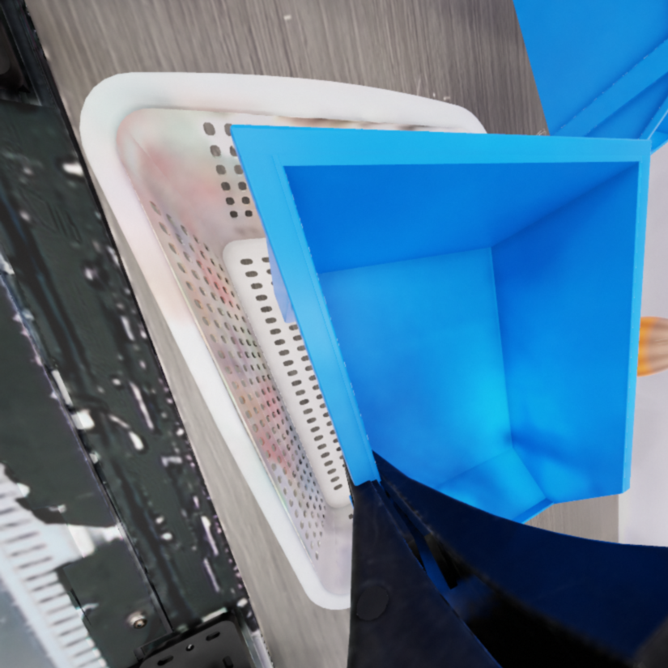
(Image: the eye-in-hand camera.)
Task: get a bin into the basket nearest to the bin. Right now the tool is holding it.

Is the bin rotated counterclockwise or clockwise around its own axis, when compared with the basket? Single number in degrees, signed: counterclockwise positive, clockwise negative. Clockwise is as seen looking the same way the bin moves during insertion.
-1
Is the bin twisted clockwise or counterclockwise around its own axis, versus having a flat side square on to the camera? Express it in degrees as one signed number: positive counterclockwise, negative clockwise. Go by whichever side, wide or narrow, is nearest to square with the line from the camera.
30
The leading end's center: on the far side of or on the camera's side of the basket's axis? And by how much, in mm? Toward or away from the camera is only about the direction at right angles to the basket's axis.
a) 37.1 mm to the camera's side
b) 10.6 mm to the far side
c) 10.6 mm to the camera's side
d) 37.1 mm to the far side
b
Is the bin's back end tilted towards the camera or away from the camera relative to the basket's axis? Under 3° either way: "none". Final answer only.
none
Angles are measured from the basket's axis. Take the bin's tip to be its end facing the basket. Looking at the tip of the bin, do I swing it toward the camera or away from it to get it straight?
Toward
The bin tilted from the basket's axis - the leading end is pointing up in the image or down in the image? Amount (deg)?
Up, 5°
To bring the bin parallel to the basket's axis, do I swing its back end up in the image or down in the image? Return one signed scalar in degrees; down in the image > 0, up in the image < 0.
-5
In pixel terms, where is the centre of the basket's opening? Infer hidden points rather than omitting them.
(408, 363)
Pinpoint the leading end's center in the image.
(428, 385)
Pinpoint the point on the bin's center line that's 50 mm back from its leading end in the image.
(466, 395)
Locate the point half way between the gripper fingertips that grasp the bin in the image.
(356, 447)
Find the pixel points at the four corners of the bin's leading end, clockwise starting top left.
(268, 278), (497, 243), (517, 445), (359, 525)
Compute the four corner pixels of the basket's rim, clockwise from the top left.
(76, 95), (482, 125), (539, 470), (331, 611)
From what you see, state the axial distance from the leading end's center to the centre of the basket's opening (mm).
13.0 mm
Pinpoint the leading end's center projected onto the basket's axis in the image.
(416, 363)
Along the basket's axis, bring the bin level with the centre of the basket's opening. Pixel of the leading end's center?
(420, 384)
